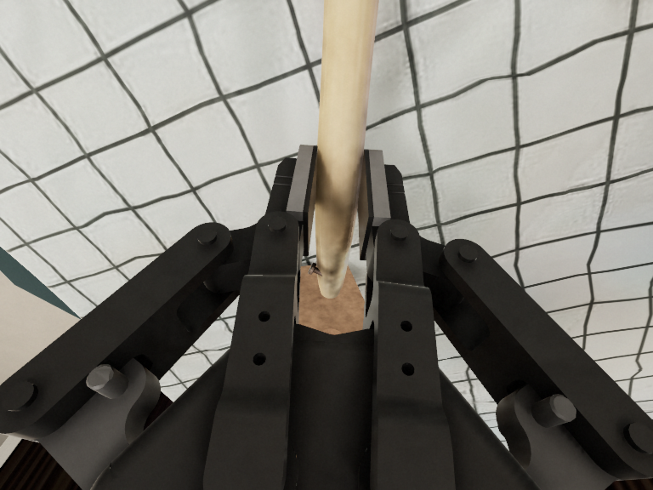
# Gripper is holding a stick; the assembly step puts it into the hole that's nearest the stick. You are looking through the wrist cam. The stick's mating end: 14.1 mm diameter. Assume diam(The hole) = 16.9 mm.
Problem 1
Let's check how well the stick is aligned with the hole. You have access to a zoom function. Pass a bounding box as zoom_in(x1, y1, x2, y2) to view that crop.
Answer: zoom_in(210, 220, 390, 400)
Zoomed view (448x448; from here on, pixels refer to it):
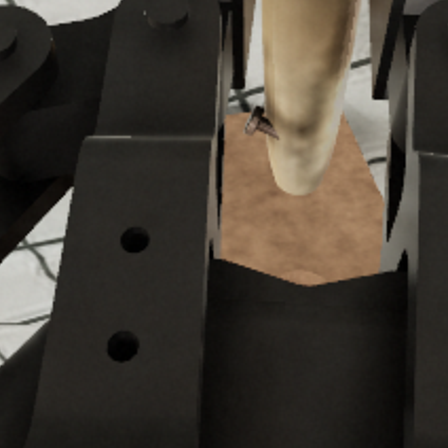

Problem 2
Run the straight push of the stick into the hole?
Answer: Not yet. Tilt the stick's rear end 2.5 deg farther from the camera, pivoting on its leading end. Move the stick 3.3 mm right and 8.5 mm closer to the camera. Then push it straight in.
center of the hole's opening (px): (300, 300)
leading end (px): (298, 177)
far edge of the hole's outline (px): (303, 270)
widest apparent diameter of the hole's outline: 75 px
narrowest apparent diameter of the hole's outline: 63 px
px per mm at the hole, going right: 4.4
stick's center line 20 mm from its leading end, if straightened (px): (305, 104)
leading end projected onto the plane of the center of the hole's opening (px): (289, 268)
